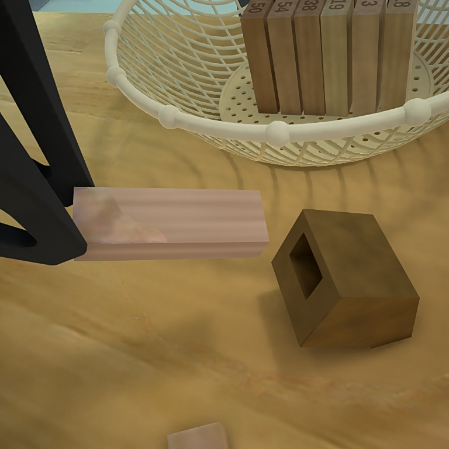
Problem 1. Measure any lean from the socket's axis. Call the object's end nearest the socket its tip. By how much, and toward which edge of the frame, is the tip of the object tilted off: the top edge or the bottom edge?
3.6° toward the top edge
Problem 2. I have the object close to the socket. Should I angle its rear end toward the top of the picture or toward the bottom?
Top
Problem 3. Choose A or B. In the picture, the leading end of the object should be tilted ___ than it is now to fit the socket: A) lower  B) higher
A
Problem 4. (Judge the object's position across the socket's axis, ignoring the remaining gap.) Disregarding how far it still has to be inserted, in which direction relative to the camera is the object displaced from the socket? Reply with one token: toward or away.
toward
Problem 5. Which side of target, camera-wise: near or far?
Near.
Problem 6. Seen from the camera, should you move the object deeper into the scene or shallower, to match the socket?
Deeper
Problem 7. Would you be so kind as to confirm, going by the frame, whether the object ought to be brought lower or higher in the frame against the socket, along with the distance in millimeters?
Lower, 15.2 mm
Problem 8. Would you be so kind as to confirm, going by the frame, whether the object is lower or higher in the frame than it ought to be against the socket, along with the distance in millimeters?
Higher, 15.2 mm
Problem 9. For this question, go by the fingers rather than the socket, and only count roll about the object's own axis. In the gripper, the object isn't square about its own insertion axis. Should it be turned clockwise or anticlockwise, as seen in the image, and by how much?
anticlockwise, 8.2°
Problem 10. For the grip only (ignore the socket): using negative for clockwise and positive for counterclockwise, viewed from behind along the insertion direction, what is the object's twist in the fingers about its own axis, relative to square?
-8.2°
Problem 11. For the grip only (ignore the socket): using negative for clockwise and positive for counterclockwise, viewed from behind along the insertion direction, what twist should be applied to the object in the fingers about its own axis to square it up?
8.2°
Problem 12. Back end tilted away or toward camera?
away
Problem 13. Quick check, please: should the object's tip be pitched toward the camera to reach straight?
No
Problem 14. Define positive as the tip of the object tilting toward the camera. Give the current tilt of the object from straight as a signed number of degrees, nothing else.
5.6
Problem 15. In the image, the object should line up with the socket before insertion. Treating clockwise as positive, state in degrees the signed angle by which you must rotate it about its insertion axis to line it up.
-14.4°
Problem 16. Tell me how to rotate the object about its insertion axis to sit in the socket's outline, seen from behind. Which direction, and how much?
Counterclockwise, 14.4 degrees
